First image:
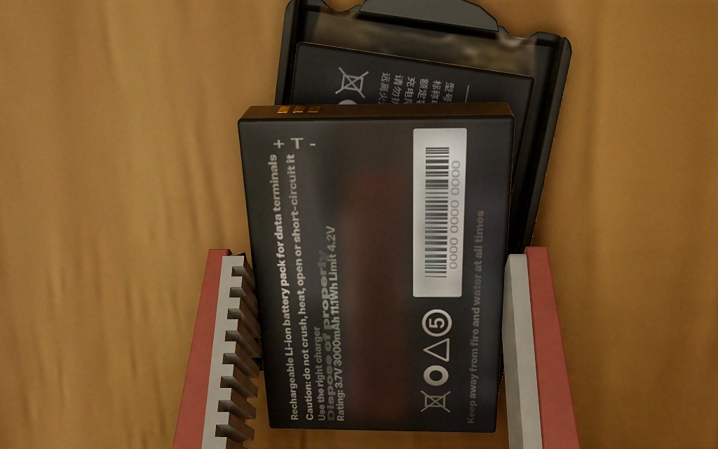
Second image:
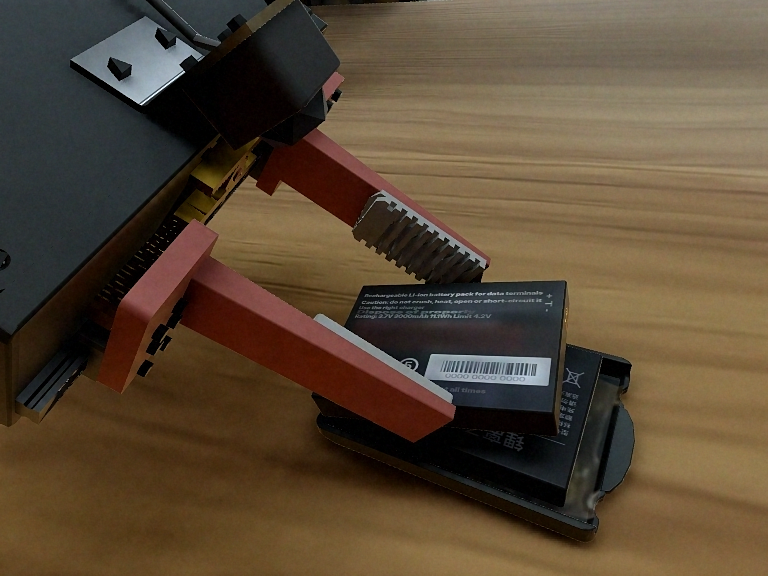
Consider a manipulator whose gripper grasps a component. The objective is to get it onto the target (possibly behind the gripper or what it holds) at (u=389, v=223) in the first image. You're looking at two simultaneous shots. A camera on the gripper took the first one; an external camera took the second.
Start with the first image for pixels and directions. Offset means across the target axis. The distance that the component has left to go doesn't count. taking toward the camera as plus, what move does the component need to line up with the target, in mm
+7.8 mm

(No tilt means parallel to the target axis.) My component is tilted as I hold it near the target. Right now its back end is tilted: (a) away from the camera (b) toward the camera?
a

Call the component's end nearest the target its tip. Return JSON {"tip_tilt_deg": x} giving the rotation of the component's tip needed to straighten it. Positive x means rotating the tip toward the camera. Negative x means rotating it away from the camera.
{"tip_tilt_deg": -10}

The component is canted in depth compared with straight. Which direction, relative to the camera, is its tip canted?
Toward the camera

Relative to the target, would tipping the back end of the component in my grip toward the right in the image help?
No

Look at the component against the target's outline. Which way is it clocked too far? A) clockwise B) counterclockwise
B

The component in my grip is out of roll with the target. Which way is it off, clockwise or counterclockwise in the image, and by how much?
Counterclockwise, by 9°.
